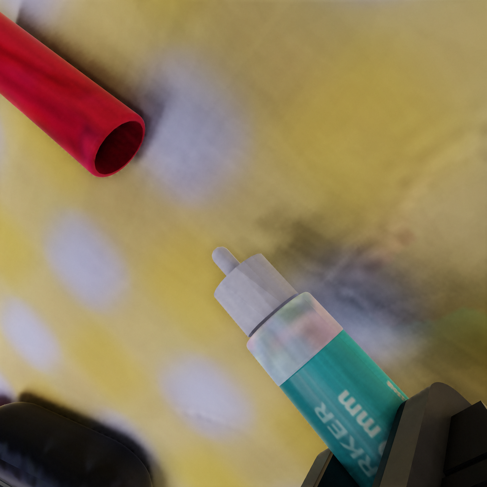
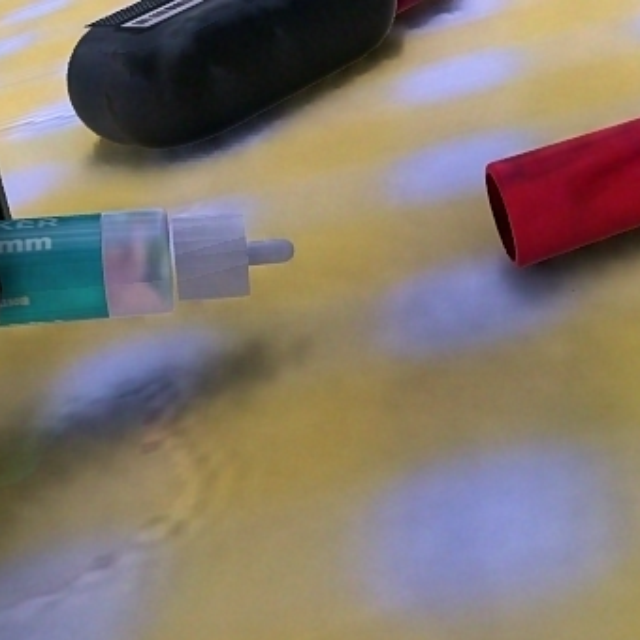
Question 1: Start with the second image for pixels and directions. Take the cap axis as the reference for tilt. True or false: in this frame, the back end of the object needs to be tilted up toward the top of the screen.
False

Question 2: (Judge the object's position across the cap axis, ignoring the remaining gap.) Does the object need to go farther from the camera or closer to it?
Farther from the camera, by 0.7 mm.

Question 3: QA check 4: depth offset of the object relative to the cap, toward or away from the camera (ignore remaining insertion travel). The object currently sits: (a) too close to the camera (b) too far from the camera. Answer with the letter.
a

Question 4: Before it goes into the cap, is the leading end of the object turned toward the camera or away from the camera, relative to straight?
away

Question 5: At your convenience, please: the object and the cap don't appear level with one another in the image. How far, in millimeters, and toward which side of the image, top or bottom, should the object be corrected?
Toward the bottom, 4.8 mm

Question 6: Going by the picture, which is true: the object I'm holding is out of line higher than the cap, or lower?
higher
